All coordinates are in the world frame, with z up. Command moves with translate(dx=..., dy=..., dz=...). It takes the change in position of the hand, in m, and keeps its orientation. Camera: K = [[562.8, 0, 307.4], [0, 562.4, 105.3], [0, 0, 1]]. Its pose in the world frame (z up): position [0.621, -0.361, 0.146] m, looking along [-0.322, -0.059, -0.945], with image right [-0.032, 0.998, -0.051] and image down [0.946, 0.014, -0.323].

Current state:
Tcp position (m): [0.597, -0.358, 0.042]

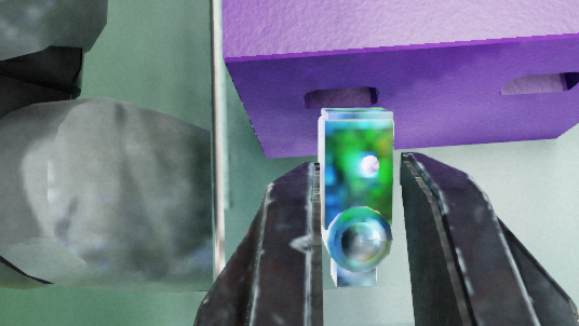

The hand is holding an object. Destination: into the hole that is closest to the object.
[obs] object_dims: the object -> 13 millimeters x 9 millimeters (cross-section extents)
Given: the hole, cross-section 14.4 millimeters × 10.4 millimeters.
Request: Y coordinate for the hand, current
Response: -0.358 m
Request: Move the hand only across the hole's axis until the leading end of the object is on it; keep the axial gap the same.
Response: translate(dx=0.000, dy=-0.002, dz=-0.004)
